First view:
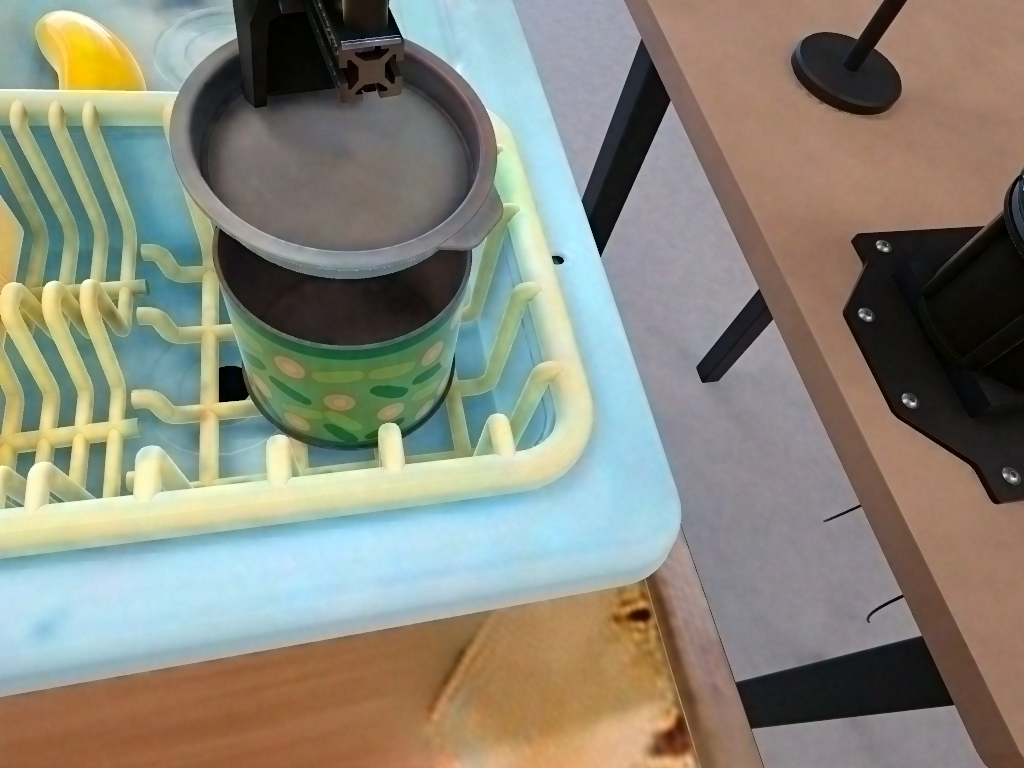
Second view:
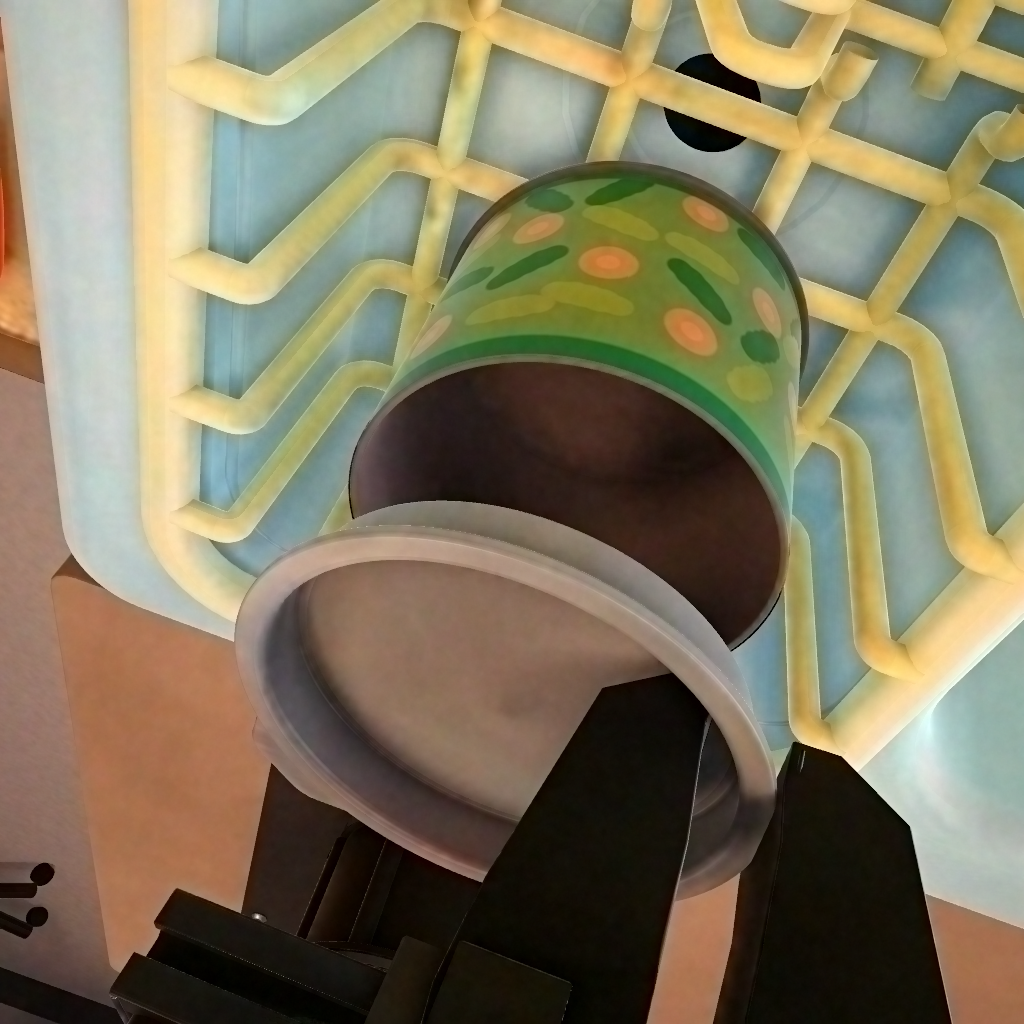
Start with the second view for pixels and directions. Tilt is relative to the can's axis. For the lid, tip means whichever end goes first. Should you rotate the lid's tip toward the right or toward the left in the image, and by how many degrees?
Toward the left, 5°
